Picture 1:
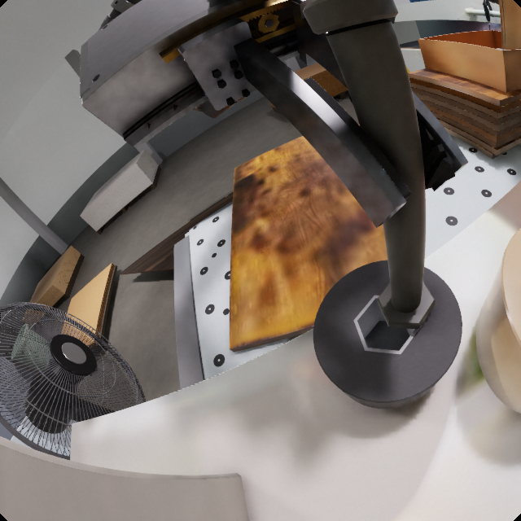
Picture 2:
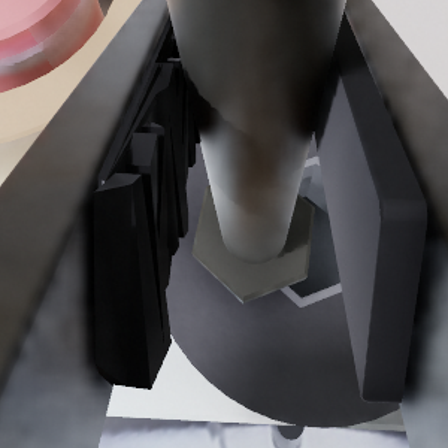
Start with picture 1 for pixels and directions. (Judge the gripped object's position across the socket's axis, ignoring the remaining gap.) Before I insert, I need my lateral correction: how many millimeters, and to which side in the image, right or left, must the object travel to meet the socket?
11.0 mm, left

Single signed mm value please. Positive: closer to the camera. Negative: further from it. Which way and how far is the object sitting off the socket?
-10.3

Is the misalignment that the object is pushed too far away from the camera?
Yes
